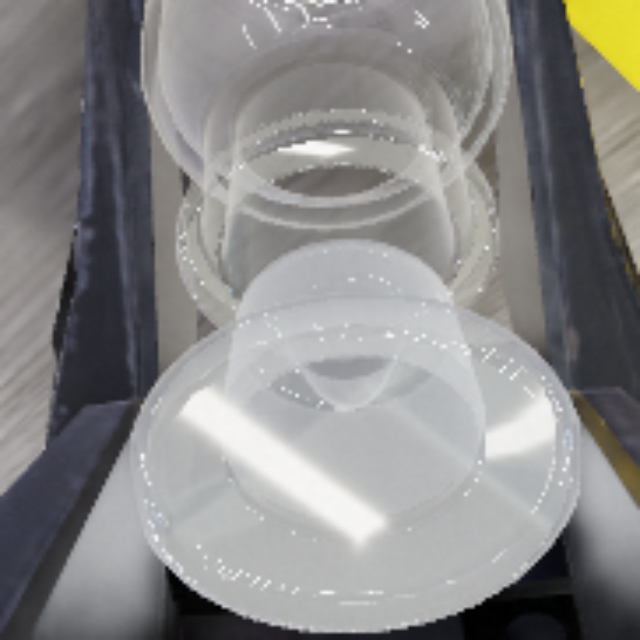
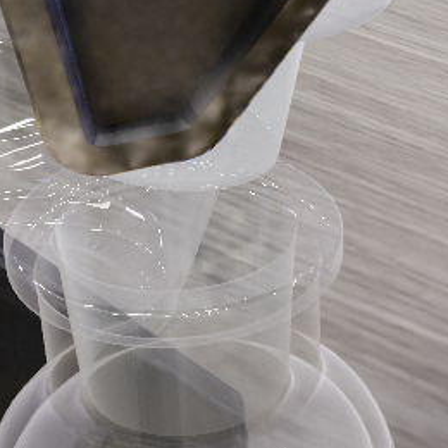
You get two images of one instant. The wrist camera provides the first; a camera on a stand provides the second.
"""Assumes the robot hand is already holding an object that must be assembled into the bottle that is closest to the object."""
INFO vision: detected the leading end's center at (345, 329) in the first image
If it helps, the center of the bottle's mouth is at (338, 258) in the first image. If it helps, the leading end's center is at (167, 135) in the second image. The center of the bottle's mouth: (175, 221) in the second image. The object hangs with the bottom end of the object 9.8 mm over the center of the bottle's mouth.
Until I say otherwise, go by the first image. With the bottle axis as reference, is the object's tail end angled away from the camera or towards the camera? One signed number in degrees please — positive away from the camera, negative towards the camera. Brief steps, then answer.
Leading end at (345, 329)
20 mm back along its center line: (356, 477)
If it were straight, that would be at (358, 499)
The difference has a component of 20.3 px towards the camera
At about 6.79 px/mm, that's 20.3 / 6.79 = 3.0 mm
Its tail end leans asin(3.0 / 20) = 9° that way, so its leading end points away from the camera
Answer: -9
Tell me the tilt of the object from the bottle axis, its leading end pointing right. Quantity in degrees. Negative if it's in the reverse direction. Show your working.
Leading end at (345, 329)
20 mm back along its center line: (356, 477)
If it were straight, that would be at (358, 499)
The difference has a component of 0.5 px left
At about 11.69 px/mm, that's 0.5 / 11.69 = 0.0 mm
Its tail end leans asin(0.0 / 20) = 0° that way
Answer: 0
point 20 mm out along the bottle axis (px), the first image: (349, 411)
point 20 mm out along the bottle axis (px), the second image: (160, 37)
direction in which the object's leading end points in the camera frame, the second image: [-0.22, 0.83, 0.51]
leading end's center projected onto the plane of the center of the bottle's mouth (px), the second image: (174, 222)
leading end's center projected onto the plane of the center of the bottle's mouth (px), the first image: (340, 258)
